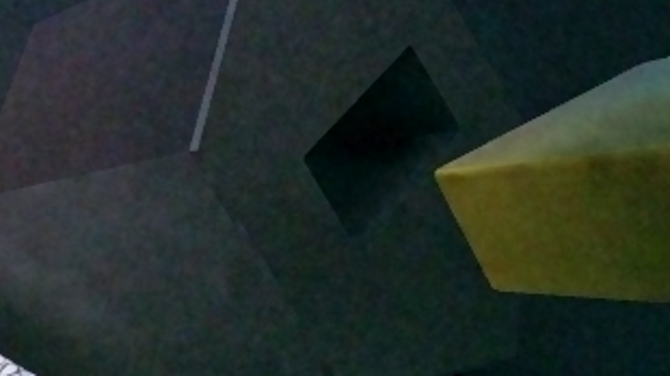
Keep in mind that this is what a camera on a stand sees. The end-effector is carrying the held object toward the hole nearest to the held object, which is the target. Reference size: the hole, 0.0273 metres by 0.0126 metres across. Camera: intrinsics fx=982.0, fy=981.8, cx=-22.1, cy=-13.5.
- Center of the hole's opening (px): [386, 142]
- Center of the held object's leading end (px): [567, 171]
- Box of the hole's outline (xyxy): [301, 43, 460, 254]
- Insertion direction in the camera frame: [-0.50, 0.29, 0.82]
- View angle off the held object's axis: 39°
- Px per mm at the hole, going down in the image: 8.6
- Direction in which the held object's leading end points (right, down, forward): [-0.15, 0.25, 0.96]
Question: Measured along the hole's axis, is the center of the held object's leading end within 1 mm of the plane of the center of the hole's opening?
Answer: No
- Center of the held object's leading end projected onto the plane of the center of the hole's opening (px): [326, 204]
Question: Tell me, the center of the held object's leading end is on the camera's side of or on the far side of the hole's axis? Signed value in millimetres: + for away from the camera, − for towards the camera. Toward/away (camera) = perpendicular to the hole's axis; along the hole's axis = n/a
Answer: -12.9
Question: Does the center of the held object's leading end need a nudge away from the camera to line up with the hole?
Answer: Yes
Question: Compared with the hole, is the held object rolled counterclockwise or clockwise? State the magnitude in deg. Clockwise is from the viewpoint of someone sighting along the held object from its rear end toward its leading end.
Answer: Clockwise, 11°
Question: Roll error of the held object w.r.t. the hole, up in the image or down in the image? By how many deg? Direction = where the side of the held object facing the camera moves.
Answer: Up, 11°
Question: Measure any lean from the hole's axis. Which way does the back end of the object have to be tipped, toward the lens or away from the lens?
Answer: Away from the lens
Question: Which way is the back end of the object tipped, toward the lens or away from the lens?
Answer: Toward the lens
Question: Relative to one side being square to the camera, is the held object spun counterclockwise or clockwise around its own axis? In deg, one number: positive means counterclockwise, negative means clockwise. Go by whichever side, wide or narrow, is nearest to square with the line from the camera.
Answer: +19
